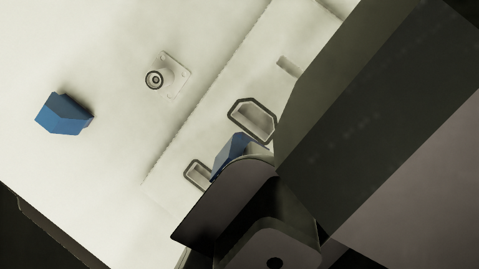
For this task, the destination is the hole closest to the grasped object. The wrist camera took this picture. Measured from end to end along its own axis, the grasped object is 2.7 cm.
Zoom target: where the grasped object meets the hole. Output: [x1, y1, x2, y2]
[220, 60, 340, 180]
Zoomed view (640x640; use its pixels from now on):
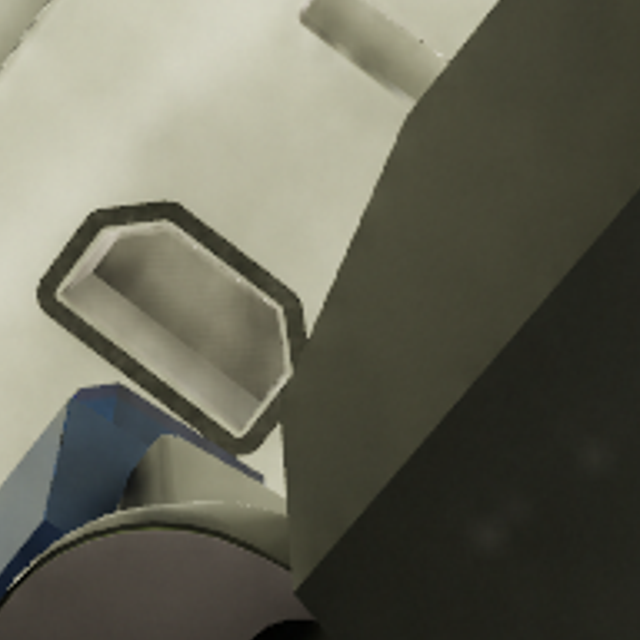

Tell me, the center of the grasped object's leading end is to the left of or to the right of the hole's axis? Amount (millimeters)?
3.8 mm right

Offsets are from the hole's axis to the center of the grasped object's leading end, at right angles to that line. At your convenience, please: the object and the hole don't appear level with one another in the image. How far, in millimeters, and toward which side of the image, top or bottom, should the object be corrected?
Toward the top, 5.5 mm

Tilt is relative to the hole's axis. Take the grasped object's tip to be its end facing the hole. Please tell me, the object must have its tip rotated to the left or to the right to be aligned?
To the right.

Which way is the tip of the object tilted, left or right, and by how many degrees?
Left, 5.9 degrees

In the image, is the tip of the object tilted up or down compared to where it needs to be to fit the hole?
up
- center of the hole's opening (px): (185, 317)
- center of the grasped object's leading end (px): (160, 468)

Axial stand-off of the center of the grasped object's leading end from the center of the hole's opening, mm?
Hard to tell from nearly end-on: probably 18 to 42 mm. A look from the side would settle it.
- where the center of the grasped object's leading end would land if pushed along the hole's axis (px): (230, 384)
